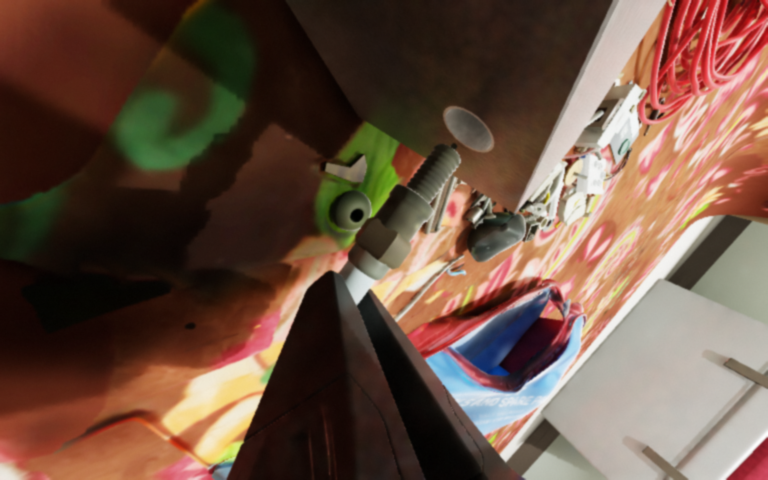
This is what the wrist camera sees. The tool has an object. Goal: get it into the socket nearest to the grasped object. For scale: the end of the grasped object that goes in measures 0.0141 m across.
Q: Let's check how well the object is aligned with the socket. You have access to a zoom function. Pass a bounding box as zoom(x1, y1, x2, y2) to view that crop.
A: zoom(280, 100, 500, 320)
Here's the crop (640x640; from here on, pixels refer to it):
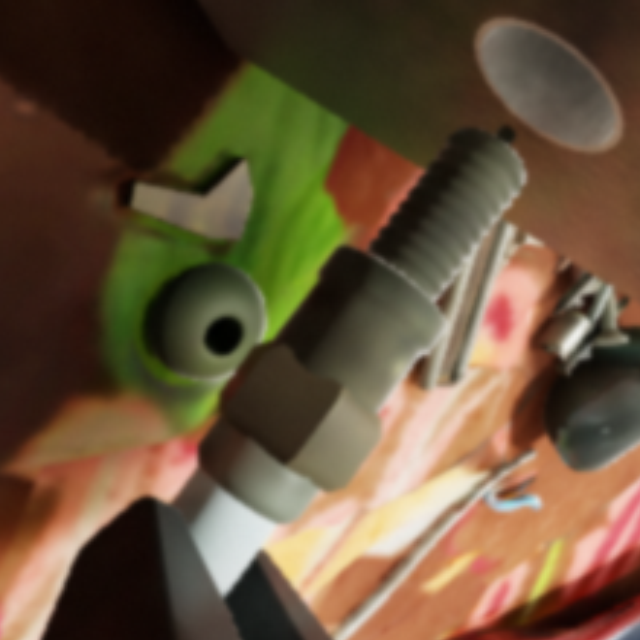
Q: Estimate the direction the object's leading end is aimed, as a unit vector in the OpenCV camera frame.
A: [0.59, -0.81, 0.01]
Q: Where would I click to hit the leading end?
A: (509, 130)
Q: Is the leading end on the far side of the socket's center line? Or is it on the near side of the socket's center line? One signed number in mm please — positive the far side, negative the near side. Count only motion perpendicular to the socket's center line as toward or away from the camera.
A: +5.5
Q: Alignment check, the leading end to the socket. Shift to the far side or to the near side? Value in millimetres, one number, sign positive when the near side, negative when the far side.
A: +5.5
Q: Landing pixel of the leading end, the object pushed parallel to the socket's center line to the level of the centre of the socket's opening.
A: (527, 108)
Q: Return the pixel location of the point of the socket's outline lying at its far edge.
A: (522, 117)
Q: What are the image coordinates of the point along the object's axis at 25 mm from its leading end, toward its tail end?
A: (365, 325)
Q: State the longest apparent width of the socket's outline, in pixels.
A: 162
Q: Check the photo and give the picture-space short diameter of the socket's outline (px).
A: 81
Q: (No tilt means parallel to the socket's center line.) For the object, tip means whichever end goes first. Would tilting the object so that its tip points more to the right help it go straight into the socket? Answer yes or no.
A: yes
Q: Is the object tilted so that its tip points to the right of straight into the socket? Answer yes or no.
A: no
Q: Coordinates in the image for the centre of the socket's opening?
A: (545, 89)
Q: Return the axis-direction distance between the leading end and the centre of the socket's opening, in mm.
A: 2.8
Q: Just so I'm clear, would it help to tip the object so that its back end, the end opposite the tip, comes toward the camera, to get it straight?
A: No
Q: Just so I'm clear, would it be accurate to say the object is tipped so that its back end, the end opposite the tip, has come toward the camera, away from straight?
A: Yes
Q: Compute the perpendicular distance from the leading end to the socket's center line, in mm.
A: 5.5
